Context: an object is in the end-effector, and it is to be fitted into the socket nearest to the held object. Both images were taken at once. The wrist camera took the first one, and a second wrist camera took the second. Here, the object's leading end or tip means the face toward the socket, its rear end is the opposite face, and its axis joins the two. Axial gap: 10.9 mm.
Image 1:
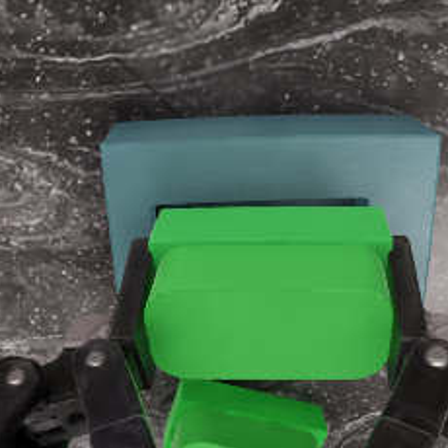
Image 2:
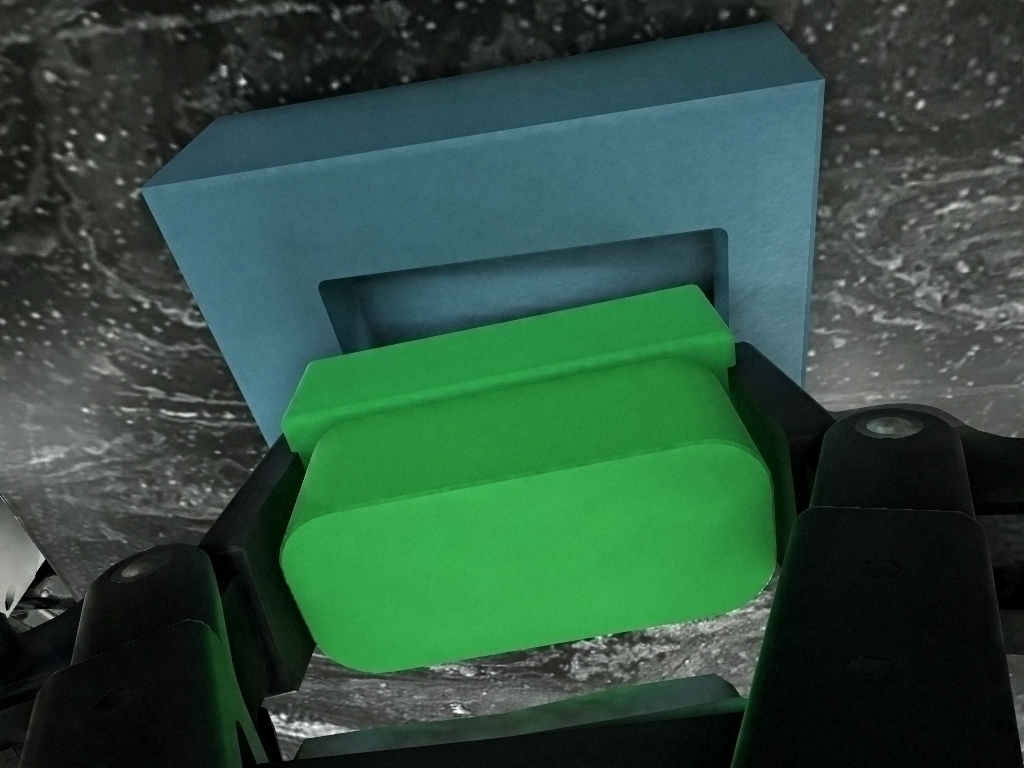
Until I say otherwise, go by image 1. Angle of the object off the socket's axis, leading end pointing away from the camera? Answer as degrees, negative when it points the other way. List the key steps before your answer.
If it were straight, the object would be seen about 24° from end-on
It's seen about 31° from end-on
Its rear end leans 31 - 24 = 7° further from the camera, so its leading end points nearer to the camera
Answer: -7
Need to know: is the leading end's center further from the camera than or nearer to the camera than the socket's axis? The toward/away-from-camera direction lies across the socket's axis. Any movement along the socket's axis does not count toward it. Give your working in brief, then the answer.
Image 1: leading end at (272, 254), socket at (261, 254)
Image 2: leading end at (518, 406), socket at (530, 344)
Let g be the gap along the axis, d the offset away from image 1's camera, and s the offset to the right in image 1
s ≈ 3.2 mm
In image 1 it looks 0.7 mm out along the axis: 0.41 g + 0.91 d - 0.02 s = 0.7
In image 2 it looks 10.3 mm out along the axis: 0.57 g - 0.75 d + 0.33 s = 10.3
Solving: g = 10.9 mm, d = -4.1 mm
Answer: Nearer
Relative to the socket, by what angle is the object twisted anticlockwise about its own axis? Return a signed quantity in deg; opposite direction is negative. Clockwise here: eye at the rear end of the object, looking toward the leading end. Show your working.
Across its leading end, its midline runs from (165, 255) to (379, 253)
Matched to the socket, that would run from (165, 252) to (379, 256)
So it's rolled about 1° anticlockwise
Answer: 1
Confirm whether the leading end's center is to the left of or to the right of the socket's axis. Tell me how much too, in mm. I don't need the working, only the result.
3.2 mm right
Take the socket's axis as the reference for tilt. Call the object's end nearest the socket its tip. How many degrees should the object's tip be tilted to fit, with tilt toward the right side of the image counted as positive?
-8°
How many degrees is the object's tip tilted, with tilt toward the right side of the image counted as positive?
8°
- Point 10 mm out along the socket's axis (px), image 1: (263, 267)
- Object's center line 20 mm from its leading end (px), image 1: (270, 293)
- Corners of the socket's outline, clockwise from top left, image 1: (149, 205), (369, 197), (362, 299), (158, 308)
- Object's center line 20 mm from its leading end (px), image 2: (524, 477)
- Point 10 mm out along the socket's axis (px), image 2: (528, 379)
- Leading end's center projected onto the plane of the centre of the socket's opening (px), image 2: (521, 367)
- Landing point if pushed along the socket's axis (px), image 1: (268, 240)
